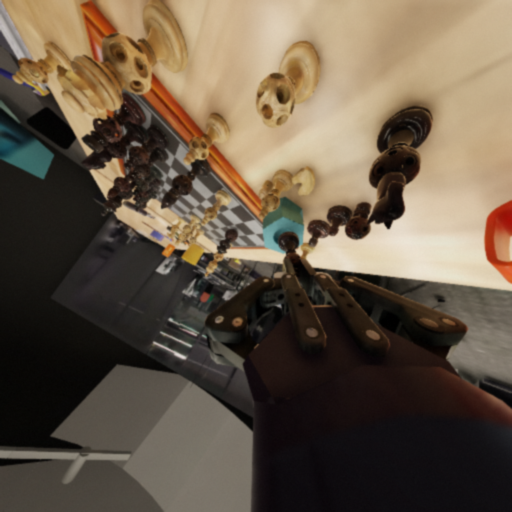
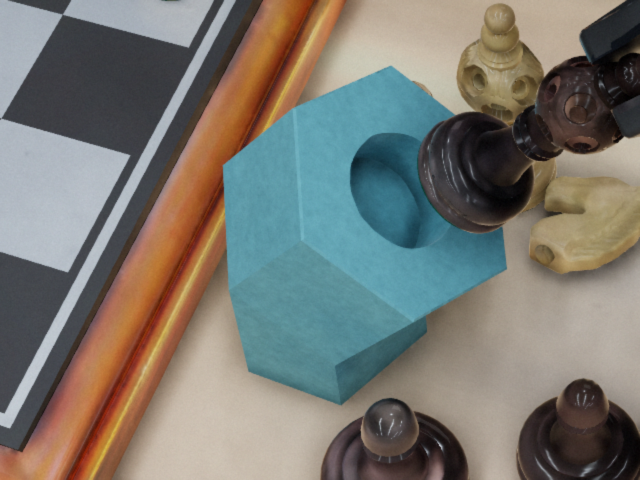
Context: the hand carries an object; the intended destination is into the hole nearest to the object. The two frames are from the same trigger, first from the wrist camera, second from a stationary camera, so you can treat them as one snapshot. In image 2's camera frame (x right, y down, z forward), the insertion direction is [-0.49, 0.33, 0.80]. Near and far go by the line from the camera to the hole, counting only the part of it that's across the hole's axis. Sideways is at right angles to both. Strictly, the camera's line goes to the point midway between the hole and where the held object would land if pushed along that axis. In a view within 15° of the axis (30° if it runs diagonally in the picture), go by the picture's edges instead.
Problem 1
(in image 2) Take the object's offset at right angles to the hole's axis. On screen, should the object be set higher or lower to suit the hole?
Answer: higher
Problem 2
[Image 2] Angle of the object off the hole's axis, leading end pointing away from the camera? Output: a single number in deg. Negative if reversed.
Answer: -1
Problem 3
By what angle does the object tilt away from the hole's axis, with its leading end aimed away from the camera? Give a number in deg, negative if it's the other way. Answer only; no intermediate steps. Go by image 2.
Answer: -1
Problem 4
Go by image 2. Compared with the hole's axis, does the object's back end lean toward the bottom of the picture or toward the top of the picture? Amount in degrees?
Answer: down, 1°
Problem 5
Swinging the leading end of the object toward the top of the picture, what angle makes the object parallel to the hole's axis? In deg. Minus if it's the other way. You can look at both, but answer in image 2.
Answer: -1
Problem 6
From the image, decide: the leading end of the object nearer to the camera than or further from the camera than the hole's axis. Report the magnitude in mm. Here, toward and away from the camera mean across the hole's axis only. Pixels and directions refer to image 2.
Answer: further, 5 mm
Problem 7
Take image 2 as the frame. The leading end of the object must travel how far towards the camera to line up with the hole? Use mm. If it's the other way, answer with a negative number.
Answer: +5
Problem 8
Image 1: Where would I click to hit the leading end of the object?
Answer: (288, 240)
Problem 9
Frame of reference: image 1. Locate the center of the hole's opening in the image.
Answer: (283, 237)
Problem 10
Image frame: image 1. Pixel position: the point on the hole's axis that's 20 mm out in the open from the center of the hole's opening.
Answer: (284, 245)
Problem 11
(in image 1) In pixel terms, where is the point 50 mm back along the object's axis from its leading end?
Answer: (293, 266)
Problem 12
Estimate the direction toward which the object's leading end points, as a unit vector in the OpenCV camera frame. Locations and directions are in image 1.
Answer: [0.04, -0.65, 0.76]
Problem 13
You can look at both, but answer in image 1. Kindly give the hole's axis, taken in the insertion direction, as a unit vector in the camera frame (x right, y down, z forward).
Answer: [0.05, -0.67, 0.74]
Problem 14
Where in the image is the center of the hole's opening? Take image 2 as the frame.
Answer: (403, 189)
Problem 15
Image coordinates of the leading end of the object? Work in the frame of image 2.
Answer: (465, 177)
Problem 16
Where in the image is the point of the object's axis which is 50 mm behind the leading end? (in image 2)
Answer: (605, 91)
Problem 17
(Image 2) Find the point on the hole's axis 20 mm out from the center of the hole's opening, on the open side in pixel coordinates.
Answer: (450, 157)
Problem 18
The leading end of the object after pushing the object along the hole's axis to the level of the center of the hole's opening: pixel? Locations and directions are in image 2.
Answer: (429, 200)
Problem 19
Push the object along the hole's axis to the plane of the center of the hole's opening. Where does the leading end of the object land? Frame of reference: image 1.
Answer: (286, 233)
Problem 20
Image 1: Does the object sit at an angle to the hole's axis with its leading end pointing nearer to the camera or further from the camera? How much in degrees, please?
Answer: further, 1°
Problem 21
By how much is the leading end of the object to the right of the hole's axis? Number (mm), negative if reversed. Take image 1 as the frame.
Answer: +6
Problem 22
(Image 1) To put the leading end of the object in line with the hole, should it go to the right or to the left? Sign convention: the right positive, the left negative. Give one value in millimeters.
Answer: -6
